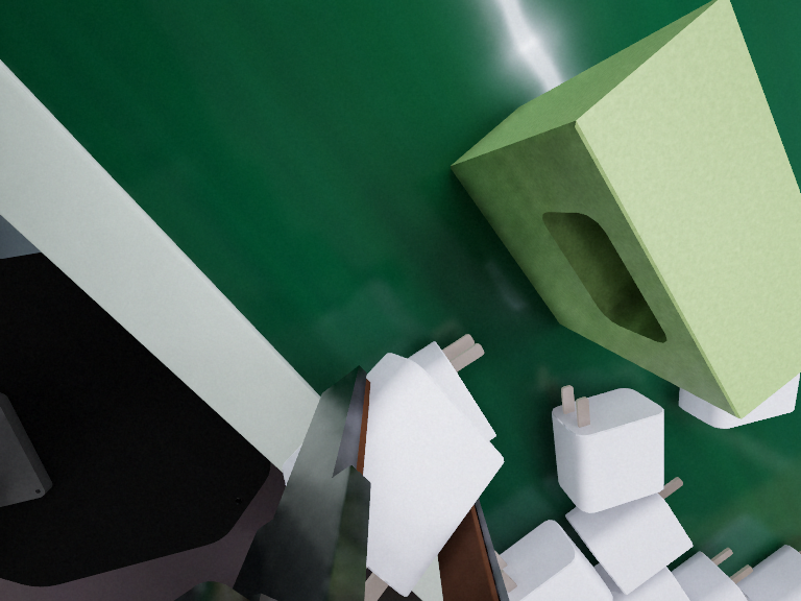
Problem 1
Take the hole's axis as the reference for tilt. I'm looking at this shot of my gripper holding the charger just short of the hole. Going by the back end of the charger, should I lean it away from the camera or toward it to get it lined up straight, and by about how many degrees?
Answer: Away from the camera, 17°
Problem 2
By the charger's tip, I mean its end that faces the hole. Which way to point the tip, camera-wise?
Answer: Toward the camera.
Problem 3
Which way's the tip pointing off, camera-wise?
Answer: Away from the camera.
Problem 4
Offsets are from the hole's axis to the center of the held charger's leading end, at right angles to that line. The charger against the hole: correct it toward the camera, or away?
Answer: toward the camera
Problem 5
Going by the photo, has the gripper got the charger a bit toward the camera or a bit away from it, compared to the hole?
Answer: A bit away from the camera, 8 mm.
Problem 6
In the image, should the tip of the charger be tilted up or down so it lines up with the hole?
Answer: down
